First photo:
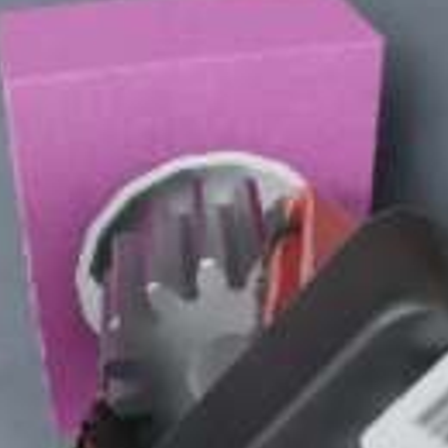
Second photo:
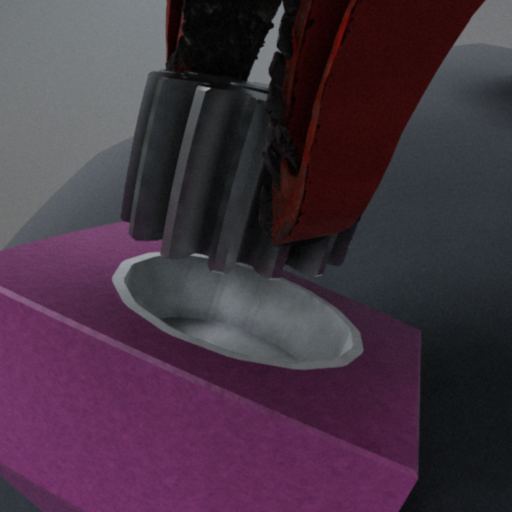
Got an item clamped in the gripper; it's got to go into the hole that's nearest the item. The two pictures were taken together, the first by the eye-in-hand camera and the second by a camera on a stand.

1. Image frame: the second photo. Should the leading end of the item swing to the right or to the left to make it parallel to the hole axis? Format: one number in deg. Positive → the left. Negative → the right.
5.2

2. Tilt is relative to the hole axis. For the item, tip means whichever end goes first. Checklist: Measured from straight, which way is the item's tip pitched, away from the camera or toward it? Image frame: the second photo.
The tip is pitched 8.7° away from the camera.

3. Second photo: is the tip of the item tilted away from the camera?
yes

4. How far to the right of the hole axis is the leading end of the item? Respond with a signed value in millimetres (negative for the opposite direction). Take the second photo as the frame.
-5.8
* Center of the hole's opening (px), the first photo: (208, 268)
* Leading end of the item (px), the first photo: (223, 281)
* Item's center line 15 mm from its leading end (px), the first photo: (230, 333)
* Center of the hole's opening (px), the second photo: (242, 299)
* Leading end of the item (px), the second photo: (235, 226)
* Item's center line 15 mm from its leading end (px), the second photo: (257, 149)
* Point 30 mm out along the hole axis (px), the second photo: (301, 148)
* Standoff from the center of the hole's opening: 12.5 mm
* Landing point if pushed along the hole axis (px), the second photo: (214, 288)
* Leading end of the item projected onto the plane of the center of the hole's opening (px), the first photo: (206, 242)
